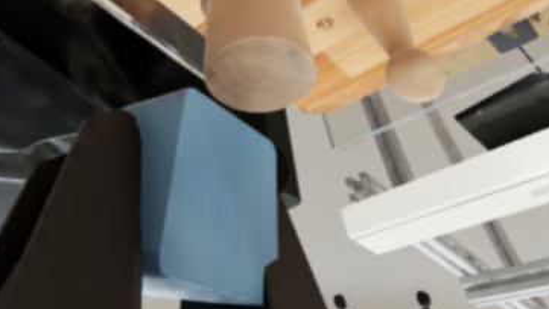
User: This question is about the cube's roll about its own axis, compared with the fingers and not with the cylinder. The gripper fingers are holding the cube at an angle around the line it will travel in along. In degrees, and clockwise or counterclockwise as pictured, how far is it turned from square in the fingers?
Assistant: 10 degrees, clockwise

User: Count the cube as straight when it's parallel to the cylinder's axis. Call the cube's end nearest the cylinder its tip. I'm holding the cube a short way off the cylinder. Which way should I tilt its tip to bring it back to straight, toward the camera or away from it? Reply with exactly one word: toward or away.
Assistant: away

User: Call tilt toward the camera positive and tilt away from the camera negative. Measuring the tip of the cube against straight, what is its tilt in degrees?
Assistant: +11°

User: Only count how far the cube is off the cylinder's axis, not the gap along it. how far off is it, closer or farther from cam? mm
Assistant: closer, 1.8 mm

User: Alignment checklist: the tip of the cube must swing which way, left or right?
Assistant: left

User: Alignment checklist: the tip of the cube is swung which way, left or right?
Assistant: right

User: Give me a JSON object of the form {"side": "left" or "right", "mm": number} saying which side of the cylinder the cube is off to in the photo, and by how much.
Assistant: {"side": "left", "mm": 18.3}
